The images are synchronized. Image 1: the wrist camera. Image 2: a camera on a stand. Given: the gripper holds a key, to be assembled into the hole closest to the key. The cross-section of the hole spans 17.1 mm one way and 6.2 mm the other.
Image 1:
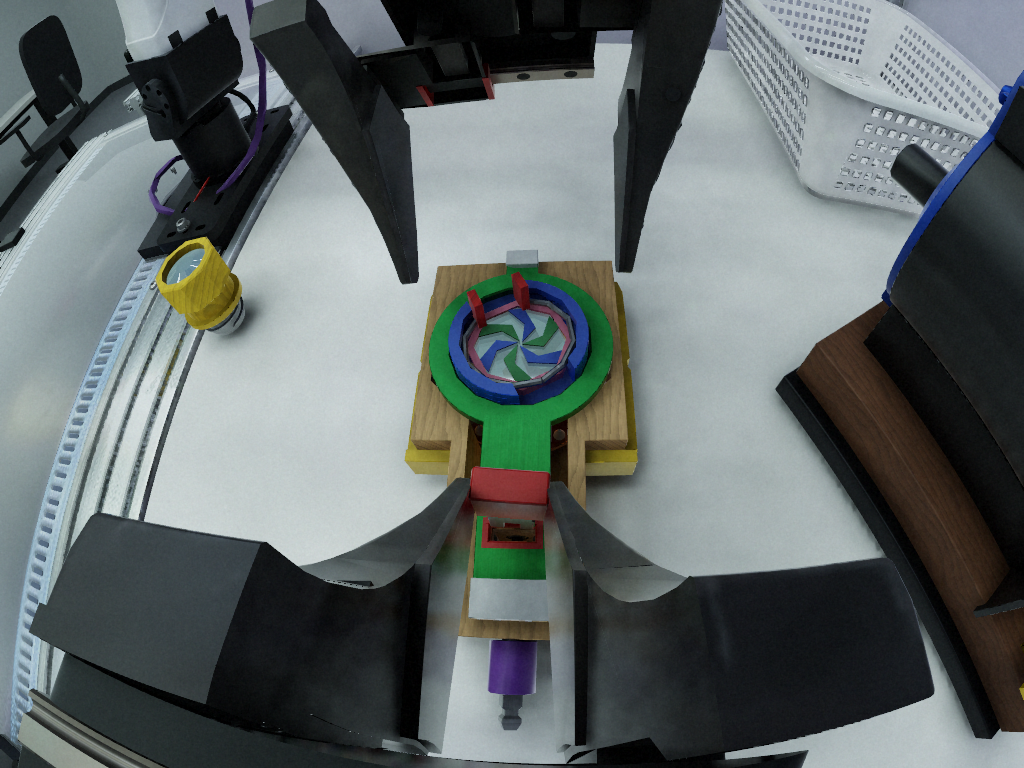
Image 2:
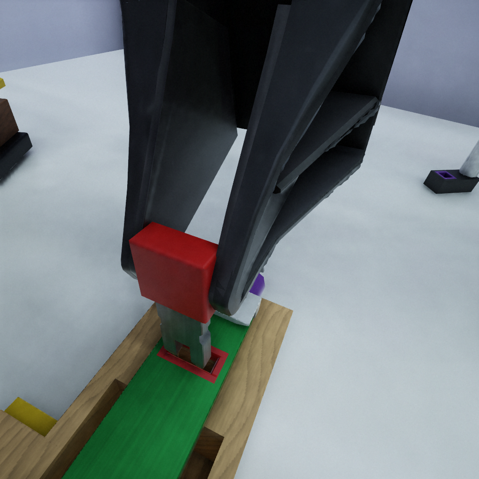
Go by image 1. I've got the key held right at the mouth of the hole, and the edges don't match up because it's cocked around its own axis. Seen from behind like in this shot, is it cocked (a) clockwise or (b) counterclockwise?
a

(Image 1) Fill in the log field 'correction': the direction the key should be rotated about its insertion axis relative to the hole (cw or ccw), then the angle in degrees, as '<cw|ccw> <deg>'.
ccw 3

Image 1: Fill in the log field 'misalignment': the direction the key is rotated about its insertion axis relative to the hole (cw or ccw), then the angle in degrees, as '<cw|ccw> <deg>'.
cw 3

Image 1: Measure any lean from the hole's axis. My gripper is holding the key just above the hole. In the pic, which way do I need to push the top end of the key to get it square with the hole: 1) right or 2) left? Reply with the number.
2

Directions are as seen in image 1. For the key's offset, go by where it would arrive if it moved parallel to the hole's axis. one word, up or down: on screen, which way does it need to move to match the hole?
down

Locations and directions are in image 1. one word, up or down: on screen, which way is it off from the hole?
up

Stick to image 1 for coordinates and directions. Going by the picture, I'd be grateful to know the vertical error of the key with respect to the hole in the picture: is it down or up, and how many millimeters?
Up, 3.1 mm

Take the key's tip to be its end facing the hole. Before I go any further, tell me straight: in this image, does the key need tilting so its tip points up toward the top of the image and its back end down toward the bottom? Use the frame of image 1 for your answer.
No

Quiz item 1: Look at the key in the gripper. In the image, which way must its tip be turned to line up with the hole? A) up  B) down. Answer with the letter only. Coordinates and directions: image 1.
B

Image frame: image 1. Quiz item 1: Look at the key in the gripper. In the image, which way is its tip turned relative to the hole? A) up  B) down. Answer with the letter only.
A

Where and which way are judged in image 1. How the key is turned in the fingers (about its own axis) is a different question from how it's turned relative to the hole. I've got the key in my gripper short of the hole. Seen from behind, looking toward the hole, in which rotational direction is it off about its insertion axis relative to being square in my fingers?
Clockwise

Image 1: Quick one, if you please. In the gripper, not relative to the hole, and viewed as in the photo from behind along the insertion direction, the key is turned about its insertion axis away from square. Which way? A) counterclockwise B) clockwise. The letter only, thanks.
B

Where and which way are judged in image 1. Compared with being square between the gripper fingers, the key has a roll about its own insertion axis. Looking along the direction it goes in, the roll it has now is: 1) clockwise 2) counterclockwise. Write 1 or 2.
1
